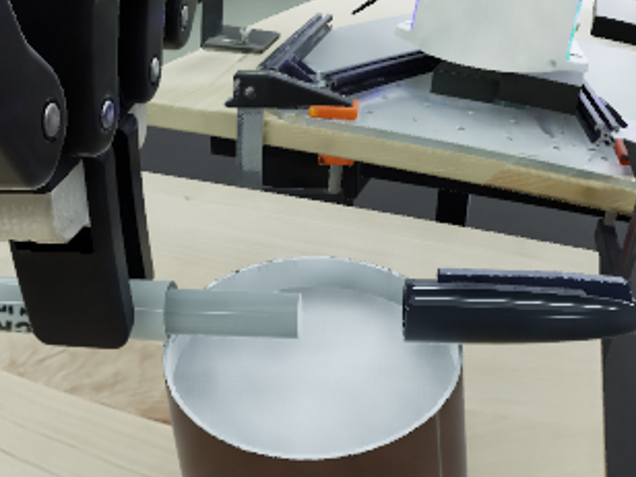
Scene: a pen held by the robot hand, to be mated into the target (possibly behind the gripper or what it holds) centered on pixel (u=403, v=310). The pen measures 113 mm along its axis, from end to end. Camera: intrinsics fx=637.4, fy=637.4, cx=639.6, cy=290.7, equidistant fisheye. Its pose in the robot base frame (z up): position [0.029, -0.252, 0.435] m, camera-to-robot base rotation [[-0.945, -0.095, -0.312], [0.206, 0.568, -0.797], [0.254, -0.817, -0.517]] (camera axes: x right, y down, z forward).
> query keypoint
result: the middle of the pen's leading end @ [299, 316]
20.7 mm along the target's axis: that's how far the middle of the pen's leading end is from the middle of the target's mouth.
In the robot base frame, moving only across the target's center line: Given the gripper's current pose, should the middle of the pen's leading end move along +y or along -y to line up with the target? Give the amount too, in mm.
+y, 0.5 mm
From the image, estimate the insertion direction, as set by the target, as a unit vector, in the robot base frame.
[-0.99, -0.12, 0.00]
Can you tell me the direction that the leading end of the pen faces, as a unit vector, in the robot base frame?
[-0.99, -0.13, -0.02]
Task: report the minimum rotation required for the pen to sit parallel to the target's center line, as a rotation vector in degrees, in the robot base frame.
[0, 1, -1]
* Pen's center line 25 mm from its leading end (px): [179, 312]
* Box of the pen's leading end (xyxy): [297, 293, 301, 339]
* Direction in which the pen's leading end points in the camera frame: [0.90, 0.03, 0.43]
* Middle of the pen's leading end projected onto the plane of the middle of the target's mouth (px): [403, 319]
